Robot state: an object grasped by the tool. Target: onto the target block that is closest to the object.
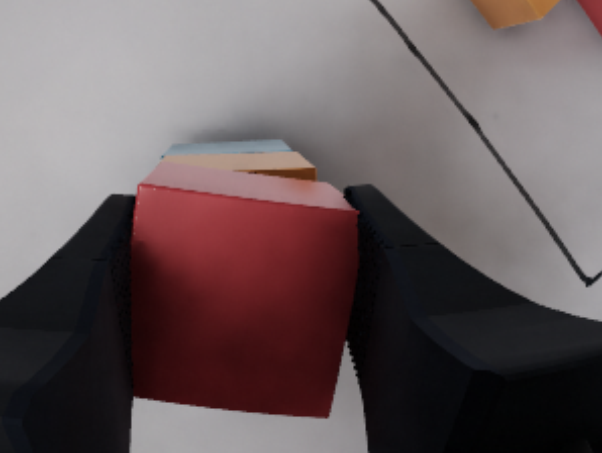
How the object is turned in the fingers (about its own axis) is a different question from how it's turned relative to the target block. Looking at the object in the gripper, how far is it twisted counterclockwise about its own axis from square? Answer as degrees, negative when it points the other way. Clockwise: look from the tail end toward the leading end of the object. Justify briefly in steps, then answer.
Across its leading end, its midline runs from [150, 243] to [317, 264]
Square in the fingers, that would run from [149, 256] to [318, 252]
So it's rolled about 9° clockwise
Answer: -9

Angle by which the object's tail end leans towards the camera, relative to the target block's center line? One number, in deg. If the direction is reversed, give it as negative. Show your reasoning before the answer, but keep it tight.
Leading end at [234, 255]
30 mm back along its center line: [236, 294]
If it were straight, that would be at [236, 297]
The difference has a component of 2.7 px closer to the camera
At about 4.93 px/mm, that's 2.7 / 4.93 = 0.5 mm
Its tail end leans asin(0.5 / 30) = 1° that way, so its leading end points farther from the camera
Answer: 1

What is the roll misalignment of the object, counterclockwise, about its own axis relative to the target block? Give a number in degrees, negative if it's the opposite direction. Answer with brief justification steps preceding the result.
Across its leading end, its midline runs from [150, 243] to [317, 264]
Matched to the target block, that would run from [149, 256] to [318, 251]
So it's rolled about 10° clockwise
Answer: -10
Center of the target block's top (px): [234, 252]
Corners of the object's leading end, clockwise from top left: [161, 160], [330, 182], [303, 341], [140, 321]
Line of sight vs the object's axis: 14°
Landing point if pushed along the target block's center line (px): [233, 252]
